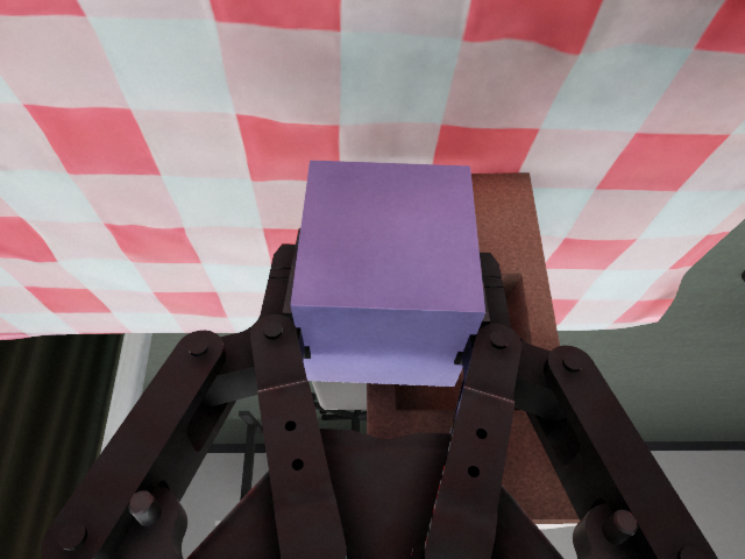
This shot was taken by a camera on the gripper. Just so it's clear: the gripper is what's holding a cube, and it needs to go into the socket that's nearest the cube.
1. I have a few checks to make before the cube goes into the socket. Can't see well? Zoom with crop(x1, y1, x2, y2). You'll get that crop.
crop(130, 99, 590, 559)
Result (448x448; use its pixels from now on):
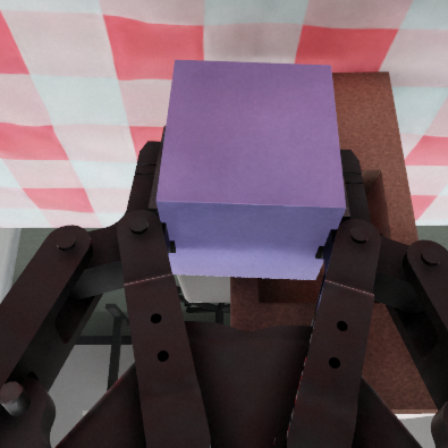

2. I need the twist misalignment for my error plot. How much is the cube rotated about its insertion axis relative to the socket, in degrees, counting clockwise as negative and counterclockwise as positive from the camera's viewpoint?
-2°

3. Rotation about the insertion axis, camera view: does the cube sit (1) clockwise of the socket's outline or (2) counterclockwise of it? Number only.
1

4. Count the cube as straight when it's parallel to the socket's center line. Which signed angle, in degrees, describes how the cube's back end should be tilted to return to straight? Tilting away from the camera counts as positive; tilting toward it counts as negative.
-6°

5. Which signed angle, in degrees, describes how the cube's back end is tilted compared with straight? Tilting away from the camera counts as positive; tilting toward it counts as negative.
+6°

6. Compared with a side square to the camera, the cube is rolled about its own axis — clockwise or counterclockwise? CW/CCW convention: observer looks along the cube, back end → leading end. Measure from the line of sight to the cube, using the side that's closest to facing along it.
counterclockwise
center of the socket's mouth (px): x=323, y=232
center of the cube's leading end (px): x=244, y=211
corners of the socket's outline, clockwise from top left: x=254, y=169, x=381, y=169, x=401, y=303, x=258, y=303
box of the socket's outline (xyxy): [254, 169, 401, 303]
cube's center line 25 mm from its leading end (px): x=247, y=175
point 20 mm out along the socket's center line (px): x=332, y=213
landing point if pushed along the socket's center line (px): x=243, y=225
